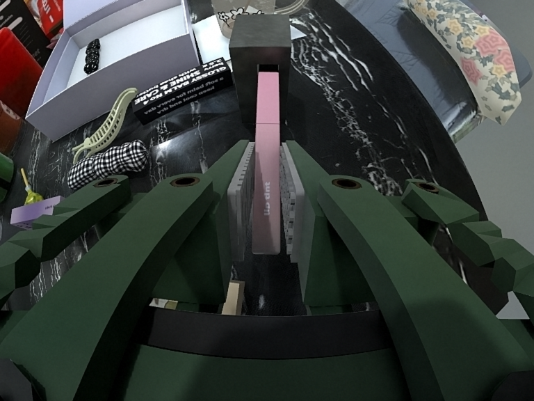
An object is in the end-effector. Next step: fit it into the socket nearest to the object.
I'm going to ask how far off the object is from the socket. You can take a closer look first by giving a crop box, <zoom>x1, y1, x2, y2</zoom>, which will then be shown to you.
<zoom>220, 30, 340, 150</zoom>
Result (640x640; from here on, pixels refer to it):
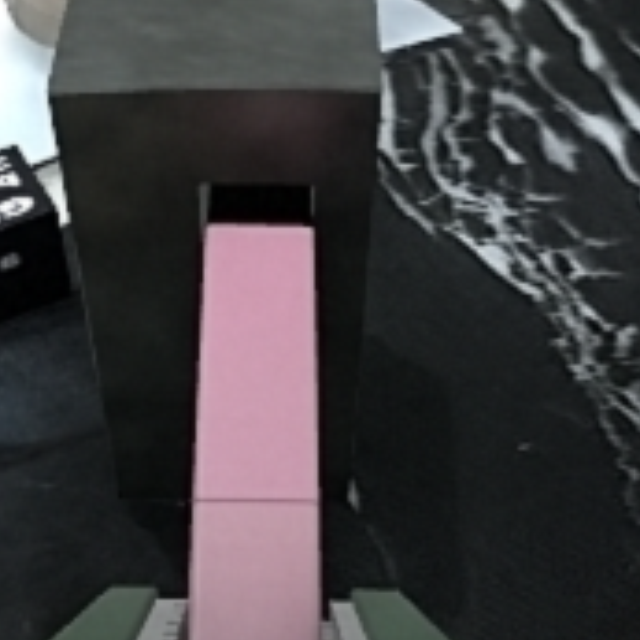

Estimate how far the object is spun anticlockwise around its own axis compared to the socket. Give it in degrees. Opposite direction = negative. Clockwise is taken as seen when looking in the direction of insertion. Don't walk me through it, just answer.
-1

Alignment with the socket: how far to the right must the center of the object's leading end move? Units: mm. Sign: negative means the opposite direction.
-0.5

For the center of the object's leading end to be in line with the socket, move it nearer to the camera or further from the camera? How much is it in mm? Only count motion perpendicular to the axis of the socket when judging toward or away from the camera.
further, 4.7 mm

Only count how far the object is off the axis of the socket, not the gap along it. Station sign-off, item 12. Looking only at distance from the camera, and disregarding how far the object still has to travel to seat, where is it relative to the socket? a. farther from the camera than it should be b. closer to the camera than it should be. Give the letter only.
b

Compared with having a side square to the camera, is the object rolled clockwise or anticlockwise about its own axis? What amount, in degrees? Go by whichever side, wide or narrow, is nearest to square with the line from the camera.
0°

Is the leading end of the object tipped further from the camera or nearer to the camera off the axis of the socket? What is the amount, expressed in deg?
nearer, 1°

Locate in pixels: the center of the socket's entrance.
(256, 224)

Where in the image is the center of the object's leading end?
(259, 259)

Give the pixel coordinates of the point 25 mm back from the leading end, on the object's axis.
(256, 408)

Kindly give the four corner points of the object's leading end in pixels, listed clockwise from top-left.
(205, 222), (313, 224), (308, 295), (207, 293)

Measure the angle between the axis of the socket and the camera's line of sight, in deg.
42°

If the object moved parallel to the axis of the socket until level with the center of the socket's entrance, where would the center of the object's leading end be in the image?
(261, 198)
